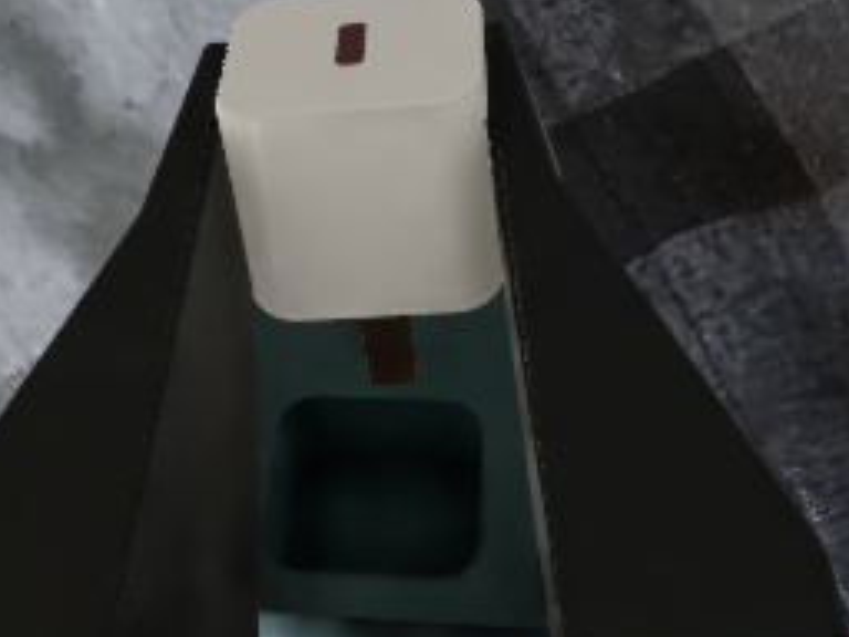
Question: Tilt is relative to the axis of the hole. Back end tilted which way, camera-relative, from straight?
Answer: Away from the camera.
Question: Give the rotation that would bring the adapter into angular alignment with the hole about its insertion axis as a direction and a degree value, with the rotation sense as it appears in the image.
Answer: clockwise 4 deg
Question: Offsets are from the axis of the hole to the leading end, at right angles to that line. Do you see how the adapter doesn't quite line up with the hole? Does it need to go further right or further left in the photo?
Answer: It needs to go further left.
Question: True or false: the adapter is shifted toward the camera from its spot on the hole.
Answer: False
